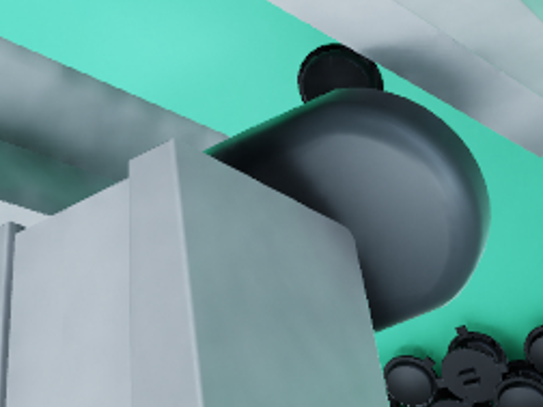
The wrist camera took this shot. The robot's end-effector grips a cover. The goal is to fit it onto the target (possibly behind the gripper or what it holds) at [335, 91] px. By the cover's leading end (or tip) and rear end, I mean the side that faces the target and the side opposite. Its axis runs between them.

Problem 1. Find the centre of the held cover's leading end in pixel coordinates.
(264, 244)
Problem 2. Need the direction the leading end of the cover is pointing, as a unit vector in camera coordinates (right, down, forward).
[0.42, -0.27, 0.87]
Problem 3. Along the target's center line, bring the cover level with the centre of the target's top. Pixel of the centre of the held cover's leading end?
(384, 82)
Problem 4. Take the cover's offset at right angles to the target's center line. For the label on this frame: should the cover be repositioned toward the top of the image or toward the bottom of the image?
Bottom
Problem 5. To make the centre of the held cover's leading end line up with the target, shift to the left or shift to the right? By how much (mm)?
6.4 mm left
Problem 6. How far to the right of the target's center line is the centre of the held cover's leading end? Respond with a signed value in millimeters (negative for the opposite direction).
6.4
